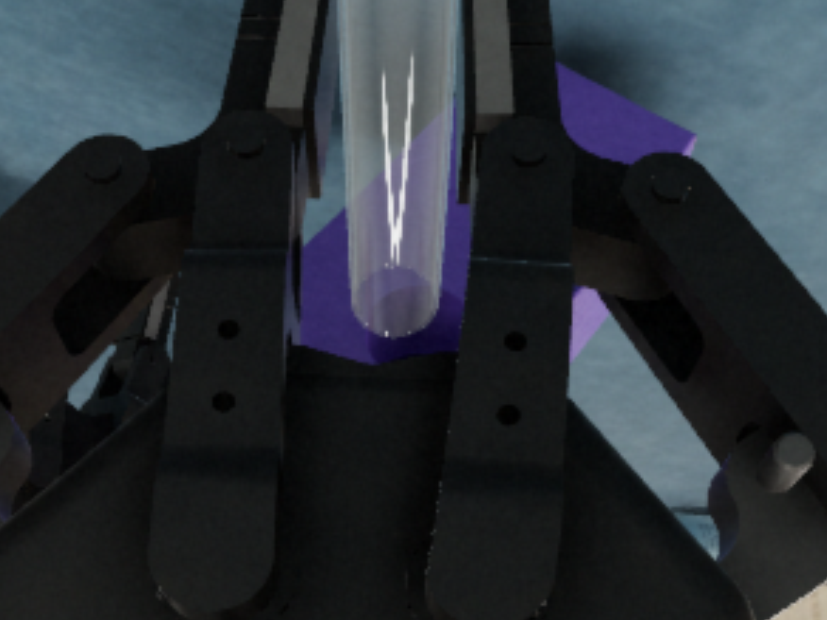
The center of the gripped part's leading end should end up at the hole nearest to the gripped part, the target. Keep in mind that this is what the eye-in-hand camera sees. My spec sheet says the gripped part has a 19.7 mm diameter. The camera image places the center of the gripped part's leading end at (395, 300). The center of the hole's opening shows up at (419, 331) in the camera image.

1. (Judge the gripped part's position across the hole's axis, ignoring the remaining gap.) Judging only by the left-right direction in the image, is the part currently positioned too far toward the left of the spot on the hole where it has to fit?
Yes
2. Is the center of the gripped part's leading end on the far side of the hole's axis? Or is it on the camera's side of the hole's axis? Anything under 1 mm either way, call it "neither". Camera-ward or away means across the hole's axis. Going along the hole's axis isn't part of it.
far side
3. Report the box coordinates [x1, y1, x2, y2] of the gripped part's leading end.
[351, 264, 438, 337]
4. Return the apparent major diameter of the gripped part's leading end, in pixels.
87 px
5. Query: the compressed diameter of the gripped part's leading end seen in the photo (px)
73 px
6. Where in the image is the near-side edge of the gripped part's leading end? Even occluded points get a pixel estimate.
(394, 338)
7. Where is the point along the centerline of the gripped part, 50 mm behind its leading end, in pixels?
(397, 177)
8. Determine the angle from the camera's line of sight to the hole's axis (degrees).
27°
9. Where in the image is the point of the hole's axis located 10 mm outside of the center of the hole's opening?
(420, 311)
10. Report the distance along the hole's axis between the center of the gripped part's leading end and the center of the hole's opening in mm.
6.3 mm
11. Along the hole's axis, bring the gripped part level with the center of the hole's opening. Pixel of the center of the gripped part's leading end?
(395, 313)
